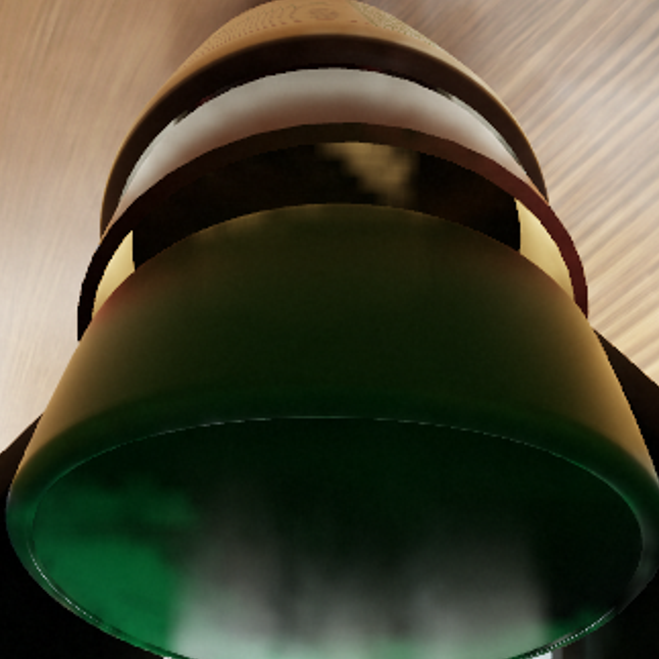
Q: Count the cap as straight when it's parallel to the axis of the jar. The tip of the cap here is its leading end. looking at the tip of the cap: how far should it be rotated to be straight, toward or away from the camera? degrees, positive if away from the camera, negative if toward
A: -7°
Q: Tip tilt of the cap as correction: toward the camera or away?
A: As correction, the tip should be tilted 7° toward the camera.
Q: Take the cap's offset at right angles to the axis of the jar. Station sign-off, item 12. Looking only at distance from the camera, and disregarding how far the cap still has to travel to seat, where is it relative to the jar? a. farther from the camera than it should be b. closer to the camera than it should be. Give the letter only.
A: a
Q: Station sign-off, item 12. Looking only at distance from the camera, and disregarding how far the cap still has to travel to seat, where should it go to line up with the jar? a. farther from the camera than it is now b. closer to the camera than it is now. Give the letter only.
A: b
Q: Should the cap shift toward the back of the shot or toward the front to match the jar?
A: Toward the front
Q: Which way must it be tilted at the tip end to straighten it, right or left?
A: left
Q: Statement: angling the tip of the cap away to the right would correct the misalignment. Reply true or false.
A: false
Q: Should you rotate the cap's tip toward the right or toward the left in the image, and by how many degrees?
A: Toward the left, 4°
